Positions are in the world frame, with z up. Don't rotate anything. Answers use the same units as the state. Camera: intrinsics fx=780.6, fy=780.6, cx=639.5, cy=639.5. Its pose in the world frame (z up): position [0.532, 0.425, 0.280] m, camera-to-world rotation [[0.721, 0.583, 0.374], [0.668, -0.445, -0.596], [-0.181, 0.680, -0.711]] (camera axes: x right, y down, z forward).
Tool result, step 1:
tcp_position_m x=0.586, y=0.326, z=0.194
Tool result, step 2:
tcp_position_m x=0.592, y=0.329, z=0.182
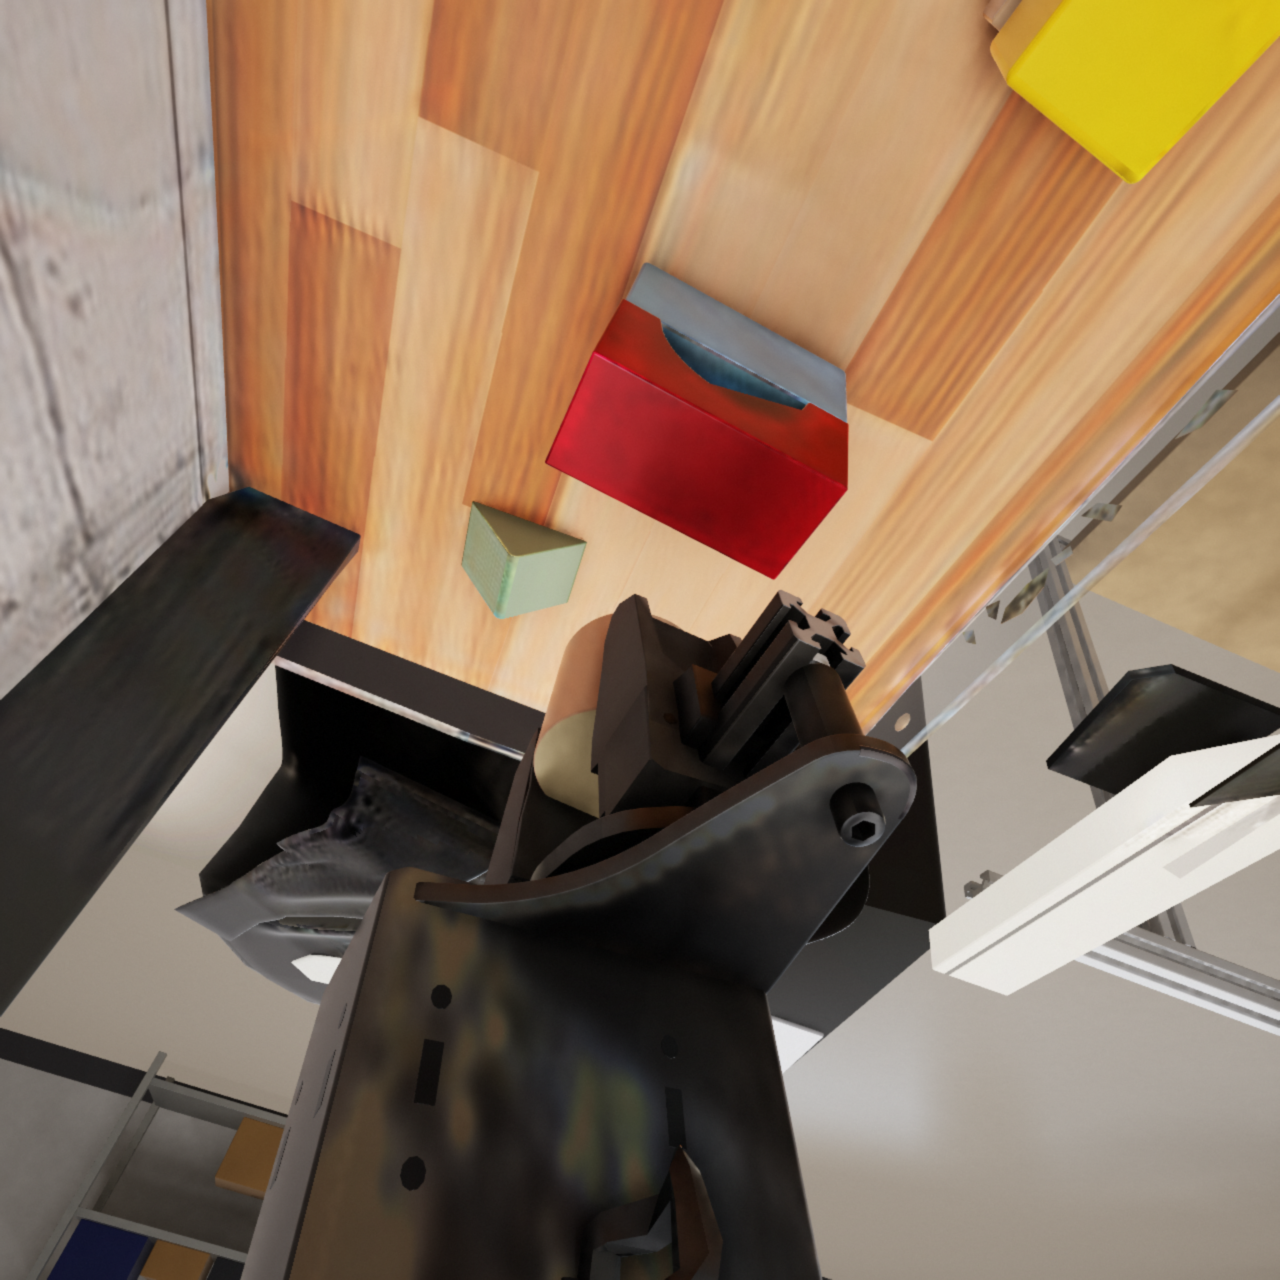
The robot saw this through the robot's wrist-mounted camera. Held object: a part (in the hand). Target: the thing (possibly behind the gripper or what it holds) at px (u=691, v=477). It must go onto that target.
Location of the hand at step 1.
x=0.586, y=0.326, z=0.194

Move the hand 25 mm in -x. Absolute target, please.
x=0.567, y=0.329, z=0.182

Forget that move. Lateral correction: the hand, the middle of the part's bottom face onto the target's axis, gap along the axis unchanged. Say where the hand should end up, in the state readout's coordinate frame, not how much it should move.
x=0.581, y=0.349, z=0.182
